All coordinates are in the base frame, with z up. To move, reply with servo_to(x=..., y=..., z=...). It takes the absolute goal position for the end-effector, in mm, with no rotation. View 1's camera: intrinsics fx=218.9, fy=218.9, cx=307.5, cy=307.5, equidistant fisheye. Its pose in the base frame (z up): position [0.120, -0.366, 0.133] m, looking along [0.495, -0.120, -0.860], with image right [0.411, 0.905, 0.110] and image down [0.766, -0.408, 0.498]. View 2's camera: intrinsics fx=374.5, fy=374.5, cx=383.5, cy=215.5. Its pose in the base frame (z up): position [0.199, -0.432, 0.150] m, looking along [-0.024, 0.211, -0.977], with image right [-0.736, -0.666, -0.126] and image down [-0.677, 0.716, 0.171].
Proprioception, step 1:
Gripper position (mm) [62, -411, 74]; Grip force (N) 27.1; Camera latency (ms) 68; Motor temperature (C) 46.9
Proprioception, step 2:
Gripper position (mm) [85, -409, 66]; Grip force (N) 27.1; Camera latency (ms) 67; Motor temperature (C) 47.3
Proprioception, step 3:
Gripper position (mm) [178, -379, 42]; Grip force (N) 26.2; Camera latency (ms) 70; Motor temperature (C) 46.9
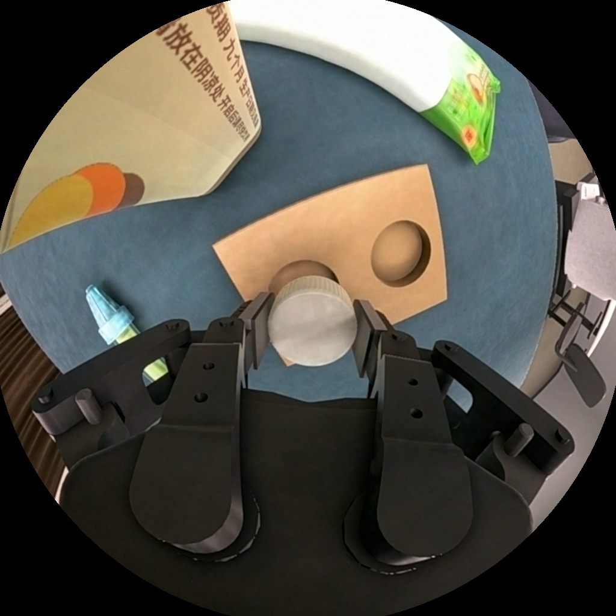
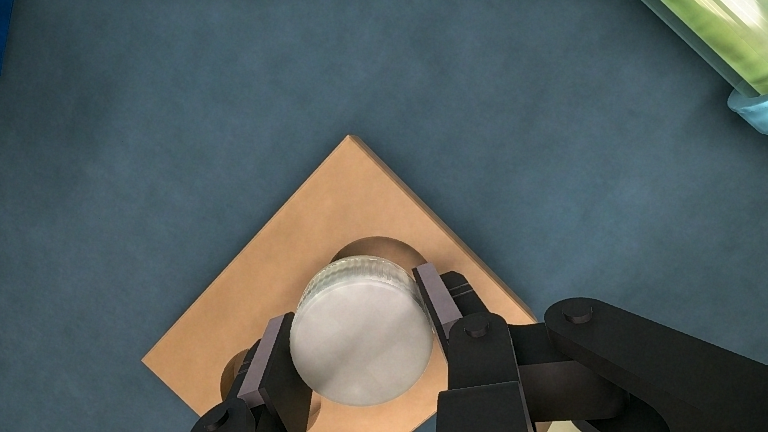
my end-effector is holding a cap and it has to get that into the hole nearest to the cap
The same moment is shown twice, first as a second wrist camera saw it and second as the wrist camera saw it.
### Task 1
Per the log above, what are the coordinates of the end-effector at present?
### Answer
[178, -379, 42]
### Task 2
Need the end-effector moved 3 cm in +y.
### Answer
servo_to(x=178, y=-349, z=42)
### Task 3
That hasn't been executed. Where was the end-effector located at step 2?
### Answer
[85, -409, 66]
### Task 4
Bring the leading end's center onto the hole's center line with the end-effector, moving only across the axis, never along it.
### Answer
servo_to(x=176, y=-381, z=42)
